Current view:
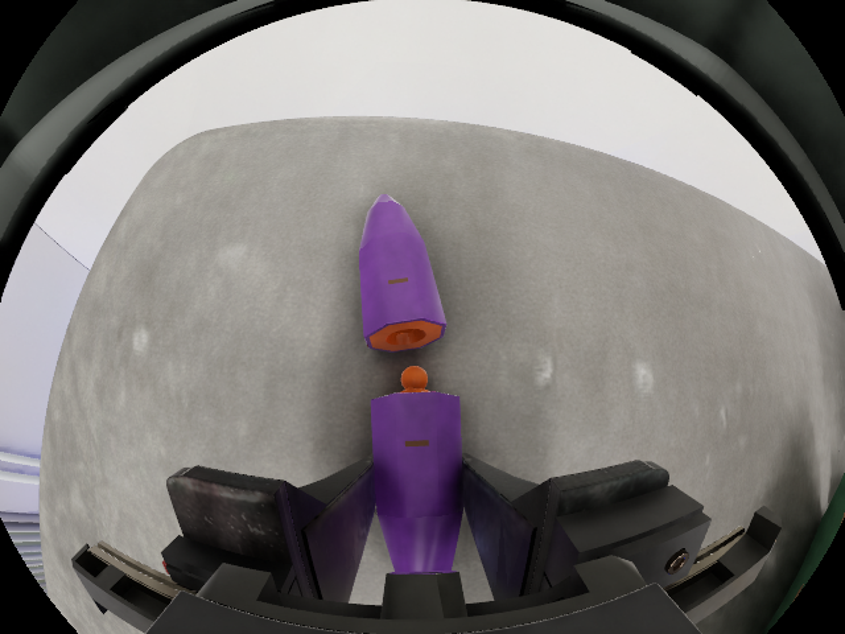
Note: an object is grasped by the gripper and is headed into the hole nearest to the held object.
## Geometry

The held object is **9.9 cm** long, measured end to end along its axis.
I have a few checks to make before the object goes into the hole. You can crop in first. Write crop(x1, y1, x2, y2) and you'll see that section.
crop(350, 300, 500, 450)
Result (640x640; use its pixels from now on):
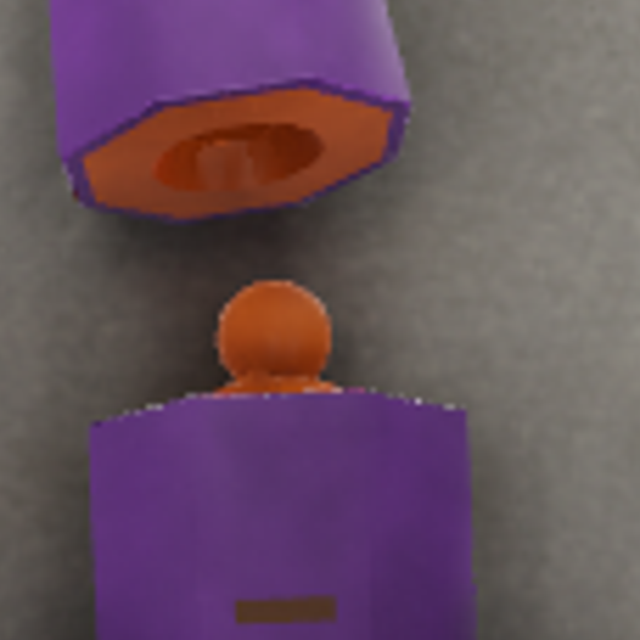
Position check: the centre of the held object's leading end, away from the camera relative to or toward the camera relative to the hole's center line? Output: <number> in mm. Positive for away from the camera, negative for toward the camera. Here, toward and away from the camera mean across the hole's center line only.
2
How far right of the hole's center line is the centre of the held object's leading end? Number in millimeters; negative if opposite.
1
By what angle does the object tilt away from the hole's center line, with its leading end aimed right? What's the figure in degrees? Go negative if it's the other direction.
7
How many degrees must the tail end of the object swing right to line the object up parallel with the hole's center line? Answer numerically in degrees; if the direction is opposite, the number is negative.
7
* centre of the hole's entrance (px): (238, 158)
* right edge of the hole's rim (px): (321, 144)
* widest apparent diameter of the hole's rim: 166 px
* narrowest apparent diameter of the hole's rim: 59 px
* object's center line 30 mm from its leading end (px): (285, 591)
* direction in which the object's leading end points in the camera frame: [-0.05, -0.89, 0.45]
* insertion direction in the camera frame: [-0.17, -0.90, 0.40]
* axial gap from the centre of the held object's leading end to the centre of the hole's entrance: 13 mm
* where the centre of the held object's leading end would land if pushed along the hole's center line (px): (251, 163)
